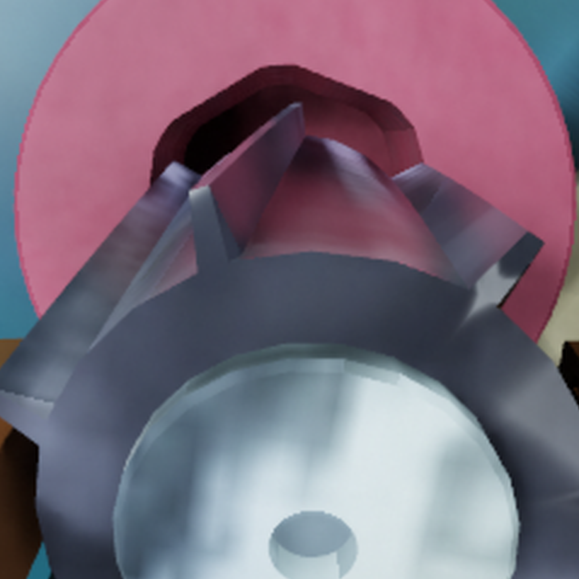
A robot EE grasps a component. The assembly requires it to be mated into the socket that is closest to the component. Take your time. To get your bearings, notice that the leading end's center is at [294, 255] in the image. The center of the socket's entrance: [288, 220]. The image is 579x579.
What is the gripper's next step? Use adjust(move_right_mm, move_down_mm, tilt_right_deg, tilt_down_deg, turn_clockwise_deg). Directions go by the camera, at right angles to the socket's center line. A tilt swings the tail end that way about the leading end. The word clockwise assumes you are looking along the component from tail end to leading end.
adjust(-1.0, -5.6, 0, -7, 0)
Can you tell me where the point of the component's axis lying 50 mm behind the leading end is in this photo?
[303, 403]
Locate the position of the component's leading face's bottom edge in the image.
[292, 366]
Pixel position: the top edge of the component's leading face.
[295, 134]
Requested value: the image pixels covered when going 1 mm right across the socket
6.0
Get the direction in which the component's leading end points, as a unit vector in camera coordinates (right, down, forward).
[0.05, -0.28, 0.96]
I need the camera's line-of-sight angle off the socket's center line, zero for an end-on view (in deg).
6°
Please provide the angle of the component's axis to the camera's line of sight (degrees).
16°
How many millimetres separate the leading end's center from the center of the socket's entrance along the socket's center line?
Can't tell exactly when looking along the axis: probably 0 to 6 mm. A look from the side would help.
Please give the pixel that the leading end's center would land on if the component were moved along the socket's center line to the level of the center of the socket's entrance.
[293, 253]
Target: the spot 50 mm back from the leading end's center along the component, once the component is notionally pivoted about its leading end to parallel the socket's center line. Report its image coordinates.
[301, 342]
